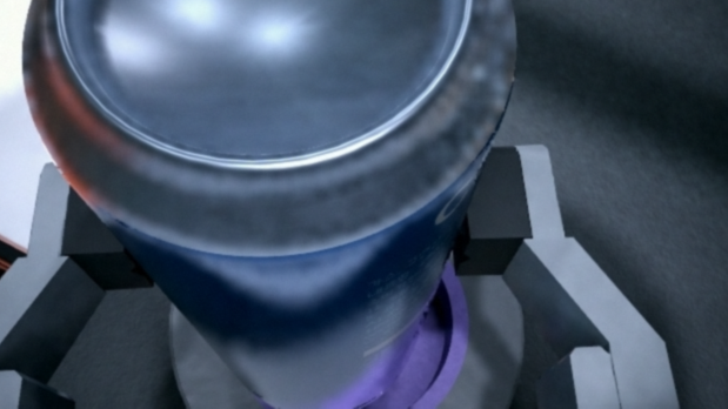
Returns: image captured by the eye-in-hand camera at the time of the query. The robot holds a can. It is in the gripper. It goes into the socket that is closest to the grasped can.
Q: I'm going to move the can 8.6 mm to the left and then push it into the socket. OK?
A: No. That move goes the wrong way. Swing the can's tail end 5 degrees to the right, pivoting on its lower end. Move the can 8.6 mm to the right. Then guide it straight in.
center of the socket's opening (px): (350, 316)
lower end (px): (320, 318)
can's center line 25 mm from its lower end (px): (315, 292)
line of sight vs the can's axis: 14 degrees
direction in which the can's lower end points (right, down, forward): [-0.01, 0.40, 0.92]
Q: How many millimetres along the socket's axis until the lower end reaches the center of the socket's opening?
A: Can't tell exactly when looking along the axis: roughly 0 to 21 mm. A look from the side would settle it.
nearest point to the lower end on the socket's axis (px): (351, 313)
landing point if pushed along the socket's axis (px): (319, 321)
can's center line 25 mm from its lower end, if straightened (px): (324, 294)
